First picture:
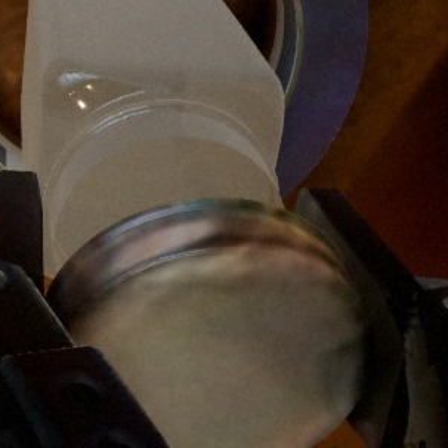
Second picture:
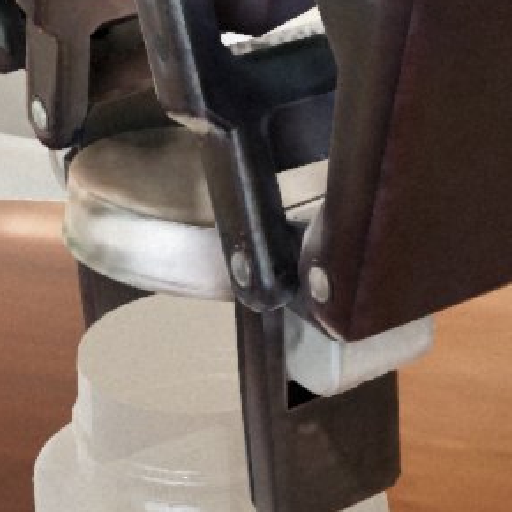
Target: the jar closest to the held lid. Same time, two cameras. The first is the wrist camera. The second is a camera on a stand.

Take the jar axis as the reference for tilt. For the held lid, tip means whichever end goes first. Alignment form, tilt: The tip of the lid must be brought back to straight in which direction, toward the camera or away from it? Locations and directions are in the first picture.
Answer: The tip must be brought back 9° away from the camera.
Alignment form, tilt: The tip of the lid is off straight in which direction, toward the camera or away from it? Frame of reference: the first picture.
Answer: The tip is off straight by 9° toward the camera.
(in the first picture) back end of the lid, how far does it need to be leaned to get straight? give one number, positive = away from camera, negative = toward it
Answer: -9°
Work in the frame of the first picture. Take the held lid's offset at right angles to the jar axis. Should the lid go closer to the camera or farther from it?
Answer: Closer
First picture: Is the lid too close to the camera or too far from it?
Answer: Too far
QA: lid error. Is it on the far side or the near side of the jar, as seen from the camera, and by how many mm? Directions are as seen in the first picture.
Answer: Far side, 4.9 mm
